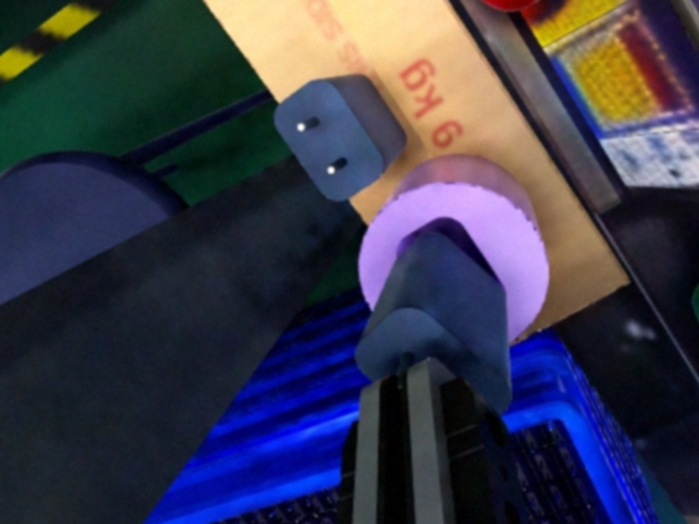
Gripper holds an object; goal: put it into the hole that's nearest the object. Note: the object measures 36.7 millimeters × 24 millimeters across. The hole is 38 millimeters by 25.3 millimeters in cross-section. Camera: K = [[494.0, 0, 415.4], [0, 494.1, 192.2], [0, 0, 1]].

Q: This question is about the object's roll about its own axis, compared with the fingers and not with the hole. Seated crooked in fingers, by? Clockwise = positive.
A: -16°

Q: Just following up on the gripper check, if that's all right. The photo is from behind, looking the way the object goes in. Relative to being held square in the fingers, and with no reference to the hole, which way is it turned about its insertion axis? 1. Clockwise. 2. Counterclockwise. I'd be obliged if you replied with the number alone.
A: 2

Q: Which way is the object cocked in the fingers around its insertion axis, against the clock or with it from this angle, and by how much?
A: Against the clock, 16°

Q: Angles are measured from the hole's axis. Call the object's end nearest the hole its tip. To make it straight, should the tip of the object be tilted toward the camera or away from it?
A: The tip should be tilted 2° away from the camera.

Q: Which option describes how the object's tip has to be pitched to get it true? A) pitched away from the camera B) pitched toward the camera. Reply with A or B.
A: A

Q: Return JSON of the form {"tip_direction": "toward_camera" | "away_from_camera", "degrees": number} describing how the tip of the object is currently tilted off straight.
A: {"tip_direction": "toward_camera", "degrees": 2}

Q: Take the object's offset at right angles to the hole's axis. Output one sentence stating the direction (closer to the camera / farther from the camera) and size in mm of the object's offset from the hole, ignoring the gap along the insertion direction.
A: The object is 2.7 mm farther from the camera.

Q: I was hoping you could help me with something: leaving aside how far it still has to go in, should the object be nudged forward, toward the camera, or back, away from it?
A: forward

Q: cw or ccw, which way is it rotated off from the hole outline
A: ccw

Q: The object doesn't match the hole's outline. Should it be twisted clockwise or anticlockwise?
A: clockwise

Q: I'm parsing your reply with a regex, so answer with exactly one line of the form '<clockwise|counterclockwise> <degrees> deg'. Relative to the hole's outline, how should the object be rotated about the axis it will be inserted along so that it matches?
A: clockwise 14 deg
